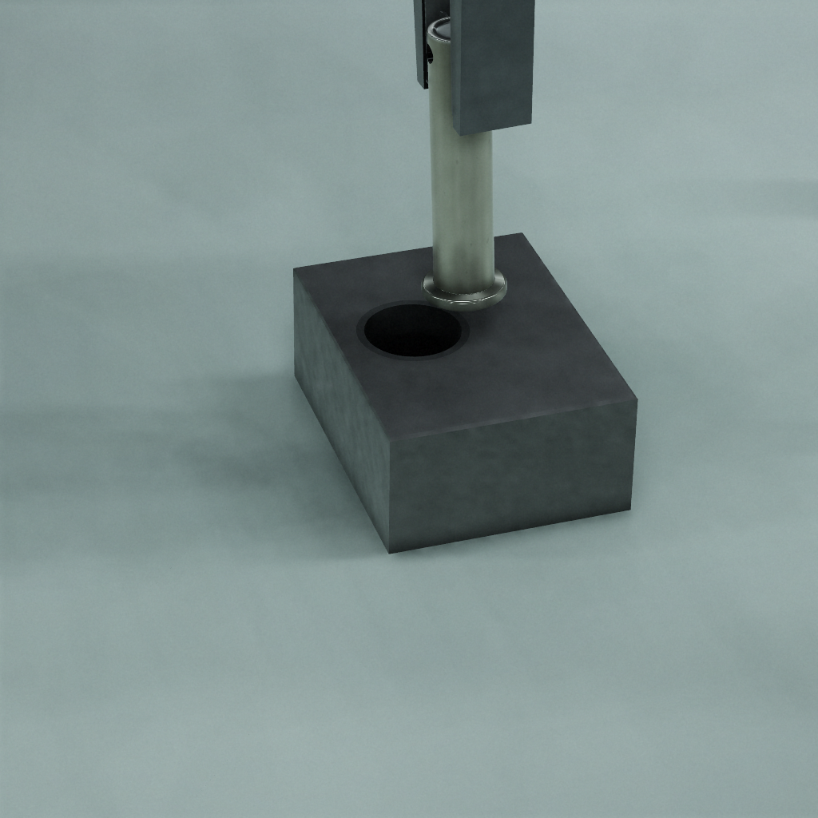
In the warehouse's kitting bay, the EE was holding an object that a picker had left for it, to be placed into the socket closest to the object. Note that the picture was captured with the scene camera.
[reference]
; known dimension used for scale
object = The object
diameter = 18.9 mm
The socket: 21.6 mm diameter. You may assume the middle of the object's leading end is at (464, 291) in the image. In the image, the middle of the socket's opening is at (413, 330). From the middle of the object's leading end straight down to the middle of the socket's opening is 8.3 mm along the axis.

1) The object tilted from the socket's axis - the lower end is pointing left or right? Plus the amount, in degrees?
2° right
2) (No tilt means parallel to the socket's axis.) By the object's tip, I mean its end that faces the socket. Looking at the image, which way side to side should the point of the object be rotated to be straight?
Left
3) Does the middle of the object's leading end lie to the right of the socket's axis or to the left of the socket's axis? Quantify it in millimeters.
11.1 mm right
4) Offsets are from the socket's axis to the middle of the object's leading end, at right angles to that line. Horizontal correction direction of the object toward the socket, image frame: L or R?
L
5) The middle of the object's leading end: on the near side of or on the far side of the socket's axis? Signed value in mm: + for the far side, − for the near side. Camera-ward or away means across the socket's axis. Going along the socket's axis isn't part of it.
3.4
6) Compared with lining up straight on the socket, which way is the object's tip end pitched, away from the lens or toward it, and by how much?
Toward the lens, 2°
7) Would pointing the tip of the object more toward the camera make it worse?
Yes
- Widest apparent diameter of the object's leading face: 86 px
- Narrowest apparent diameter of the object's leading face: 43 px
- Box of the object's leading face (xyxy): [421, 270, 507, 312]
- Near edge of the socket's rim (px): (412, 356)
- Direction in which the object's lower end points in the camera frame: [0.03, 0.85, 0.53]
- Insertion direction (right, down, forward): [-0.01, 0.83, 0.56]
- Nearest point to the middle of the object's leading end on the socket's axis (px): (413, 298)
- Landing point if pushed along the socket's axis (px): (463, 323)
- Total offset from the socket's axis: 11.6 mm
